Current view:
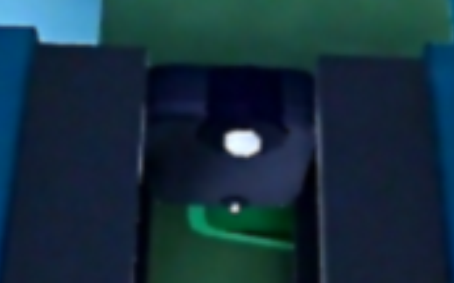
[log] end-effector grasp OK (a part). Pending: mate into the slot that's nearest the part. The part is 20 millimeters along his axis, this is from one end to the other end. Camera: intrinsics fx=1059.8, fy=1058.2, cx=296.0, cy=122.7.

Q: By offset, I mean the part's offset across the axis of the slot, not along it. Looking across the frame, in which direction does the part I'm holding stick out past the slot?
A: To the left.
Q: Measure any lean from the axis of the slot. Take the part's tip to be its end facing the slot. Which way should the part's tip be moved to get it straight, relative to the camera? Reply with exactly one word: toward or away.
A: toward
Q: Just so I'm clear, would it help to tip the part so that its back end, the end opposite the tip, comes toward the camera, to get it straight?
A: No
